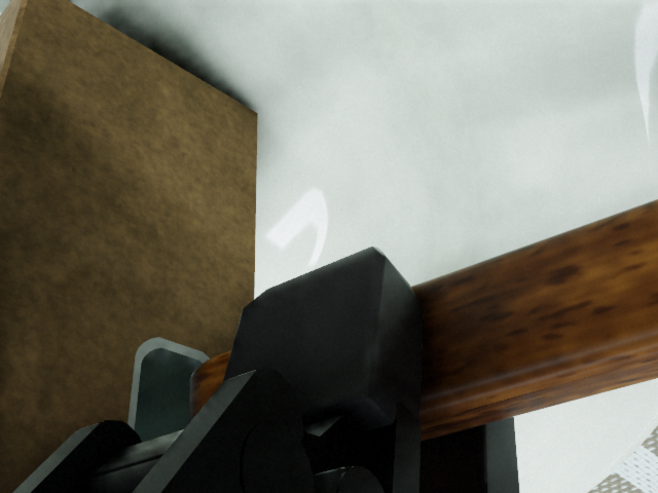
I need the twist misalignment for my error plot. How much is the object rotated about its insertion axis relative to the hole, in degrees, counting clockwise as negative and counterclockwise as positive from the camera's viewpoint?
4°
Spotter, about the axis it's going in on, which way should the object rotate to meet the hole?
Clockwise
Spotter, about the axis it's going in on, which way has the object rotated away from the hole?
Counterclockwise
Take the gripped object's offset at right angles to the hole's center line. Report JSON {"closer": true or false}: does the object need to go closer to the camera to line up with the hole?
{"closer": true}
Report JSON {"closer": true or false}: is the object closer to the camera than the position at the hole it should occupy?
{"closer": false}
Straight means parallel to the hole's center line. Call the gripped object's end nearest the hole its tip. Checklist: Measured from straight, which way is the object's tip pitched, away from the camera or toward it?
The tip is pitched 8° toward the camera.
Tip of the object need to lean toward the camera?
No
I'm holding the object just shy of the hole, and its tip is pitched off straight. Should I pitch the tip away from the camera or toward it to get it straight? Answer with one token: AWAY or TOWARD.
AWAY
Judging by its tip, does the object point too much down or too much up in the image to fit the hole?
up
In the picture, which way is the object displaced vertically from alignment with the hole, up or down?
Down
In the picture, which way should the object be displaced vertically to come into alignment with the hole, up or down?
Up
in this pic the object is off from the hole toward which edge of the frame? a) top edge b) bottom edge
b
